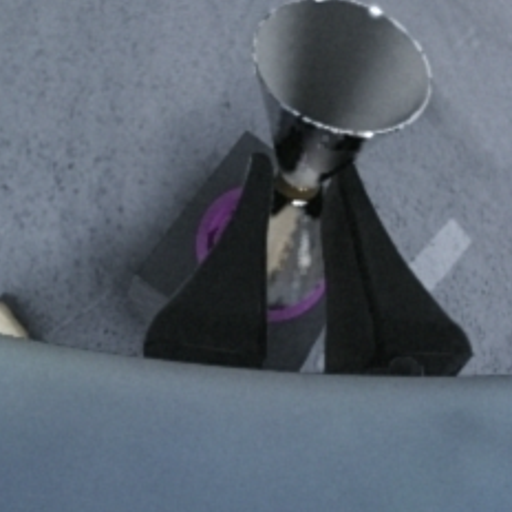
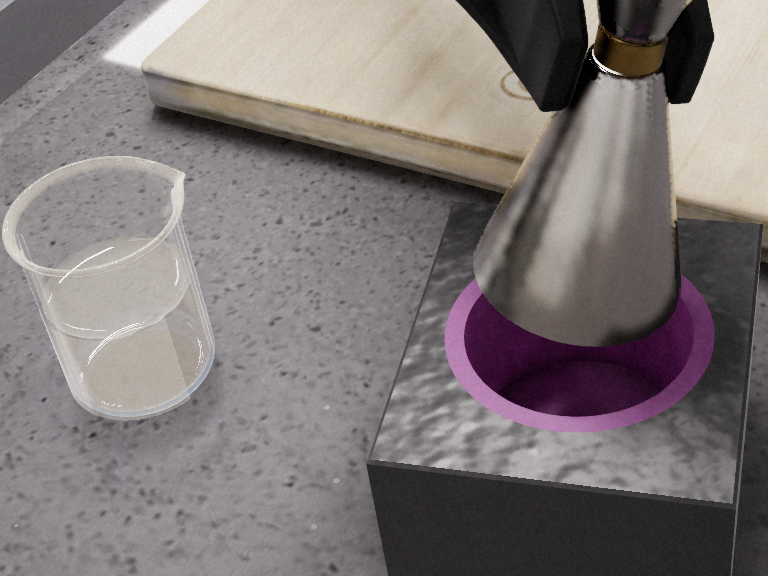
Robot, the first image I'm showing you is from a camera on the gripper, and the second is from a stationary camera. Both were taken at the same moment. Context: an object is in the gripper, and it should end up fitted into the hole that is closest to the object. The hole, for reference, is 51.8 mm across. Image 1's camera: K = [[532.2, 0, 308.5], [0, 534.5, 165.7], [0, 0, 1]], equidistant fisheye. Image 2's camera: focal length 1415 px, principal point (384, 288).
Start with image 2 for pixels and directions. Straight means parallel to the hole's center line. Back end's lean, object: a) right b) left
a
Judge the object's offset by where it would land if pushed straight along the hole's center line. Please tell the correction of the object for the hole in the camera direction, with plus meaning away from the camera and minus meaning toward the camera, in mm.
-6 mm
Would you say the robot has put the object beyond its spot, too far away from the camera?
Yes
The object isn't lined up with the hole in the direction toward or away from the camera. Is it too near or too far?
Too far
